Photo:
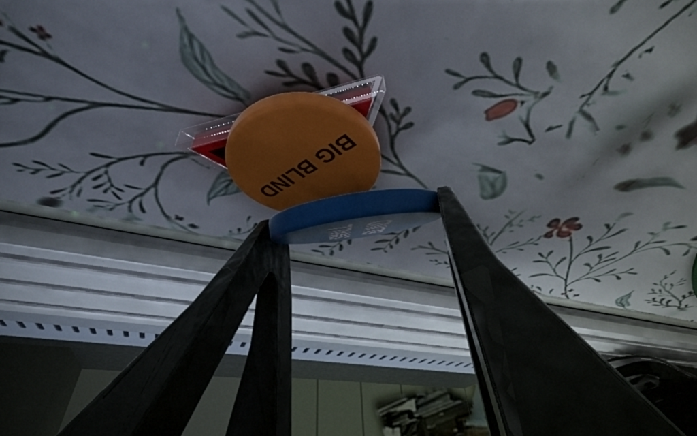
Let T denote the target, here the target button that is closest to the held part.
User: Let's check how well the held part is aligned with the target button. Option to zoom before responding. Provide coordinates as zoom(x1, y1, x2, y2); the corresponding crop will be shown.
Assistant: zoom(160, 10, 550, 400)
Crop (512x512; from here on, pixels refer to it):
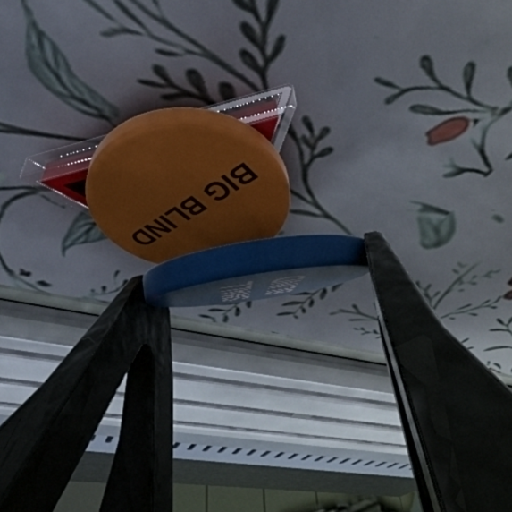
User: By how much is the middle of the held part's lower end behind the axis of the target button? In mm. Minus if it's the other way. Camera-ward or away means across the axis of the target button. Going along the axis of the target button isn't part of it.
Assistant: -1.5
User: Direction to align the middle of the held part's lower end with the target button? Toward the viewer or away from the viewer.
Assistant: Away
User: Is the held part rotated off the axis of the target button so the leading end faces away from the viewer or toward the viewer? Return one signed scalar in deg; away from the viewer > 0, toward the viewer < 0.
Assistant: -28
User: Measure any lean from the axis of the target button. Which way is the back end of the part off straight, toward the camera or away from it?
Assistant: Away from the camera, by 28°.
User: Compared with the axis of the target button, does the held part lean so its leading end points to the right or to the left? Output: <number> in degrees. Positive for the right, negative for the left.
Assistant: -7
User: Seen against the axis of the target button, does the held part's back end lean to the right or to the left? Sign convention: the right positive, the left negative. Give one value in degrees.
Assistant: 7
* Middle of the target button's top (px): (189, 208)
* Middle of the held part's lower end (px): (255, 263)
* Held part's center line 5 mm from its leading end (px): (259, 285)
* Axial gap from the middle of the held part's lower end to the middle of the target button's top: 18.3 mm
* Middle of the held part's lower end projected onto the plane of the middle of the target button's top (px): (252, 203)
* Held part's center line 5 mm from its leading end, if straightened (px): (256, 281)
